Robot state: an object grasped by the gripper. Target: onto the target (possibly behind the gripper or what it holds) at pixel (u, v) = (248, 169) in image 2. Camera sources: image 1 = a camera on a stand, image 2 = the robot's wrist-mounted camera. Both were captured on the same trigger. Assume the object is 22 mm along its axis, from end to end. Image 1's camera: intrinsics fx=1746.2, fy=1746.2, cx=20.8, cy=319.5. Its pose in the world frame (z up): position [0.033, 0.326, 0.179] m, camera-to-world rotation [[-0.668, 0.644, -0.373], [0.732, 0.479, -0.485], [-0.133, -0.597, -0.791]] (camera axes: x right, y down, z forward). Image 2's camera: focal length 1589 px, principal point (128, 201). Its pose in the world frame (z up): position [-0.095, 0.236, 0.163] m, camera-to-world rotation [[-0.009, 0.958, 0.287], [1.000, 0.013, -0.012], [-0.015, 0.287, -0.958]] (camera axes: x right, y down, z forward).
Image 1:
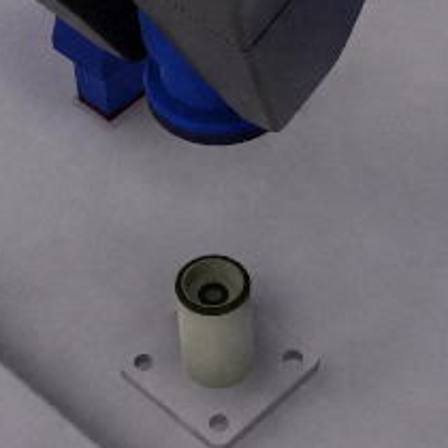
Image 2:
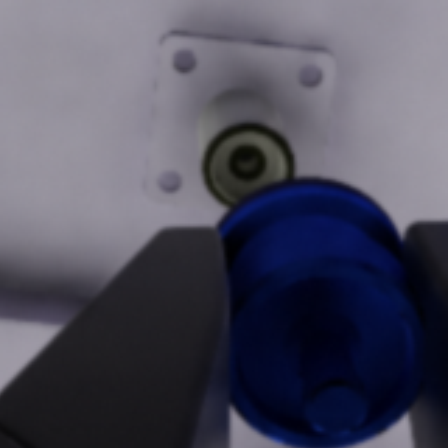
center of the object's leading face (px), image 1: (221, 93)
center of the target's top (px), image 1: (212, 282)
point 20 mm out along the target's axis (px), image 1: (203, 162)
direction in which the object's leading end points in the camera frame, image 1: [0.16, 0.56, 0.81]
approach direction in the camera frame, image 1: [0.13, 0.60, 0.79]
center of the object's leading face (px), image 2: (302, 268)
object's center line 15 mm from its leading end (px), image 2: (324, 357)
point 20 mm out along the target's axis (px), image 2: (263, 237)
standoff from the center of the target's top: 3.04 cm
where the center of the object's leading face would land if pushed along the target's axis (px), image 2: (272, 158)
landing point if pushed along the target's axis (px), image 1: (233, 285)

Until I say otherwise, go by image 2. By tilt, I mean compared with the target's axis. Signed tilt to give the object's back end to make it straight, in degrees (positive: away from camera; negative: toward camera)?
-3°

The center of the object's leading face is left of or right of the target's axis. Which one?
right
